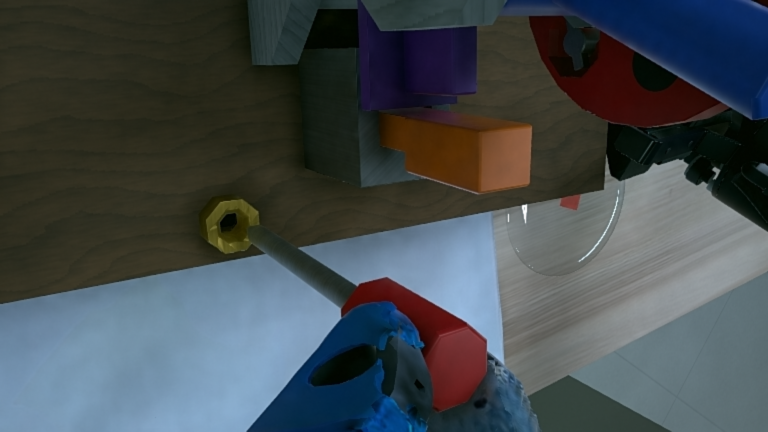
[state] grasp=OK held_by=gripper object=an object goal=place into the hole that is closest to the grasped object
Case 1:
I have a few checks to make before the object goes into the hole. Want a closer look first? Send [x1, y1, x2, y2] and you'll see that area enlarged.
[190, 170, 290, 270]
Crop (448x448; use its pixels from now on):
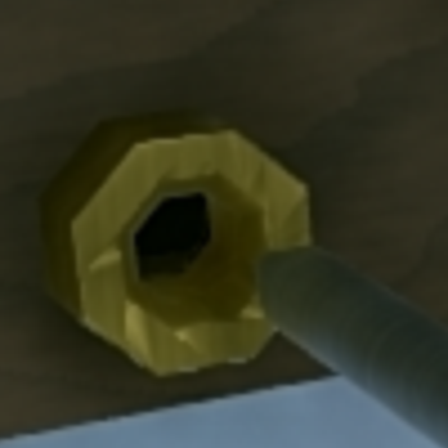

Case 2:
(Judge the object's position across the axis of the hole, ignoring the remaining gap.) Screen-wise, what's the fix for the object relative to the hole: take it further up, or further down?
Take it further up on the screen.

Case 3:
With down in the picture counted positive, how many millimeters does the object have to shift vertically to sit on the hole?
-1.2 mm

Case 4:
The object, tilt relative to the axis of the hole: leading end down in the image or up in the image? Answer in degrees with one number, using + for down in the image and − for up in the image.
-0.6
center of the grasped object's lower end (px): [268, 265]
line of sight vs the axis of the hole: 21.9°
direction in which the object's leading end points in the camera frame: [-0.51, -0.21, 0.83]
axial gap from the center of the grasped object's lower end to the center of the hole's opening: 1.1 mm
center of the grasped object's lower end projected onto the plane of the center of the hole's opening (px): [262, 262]
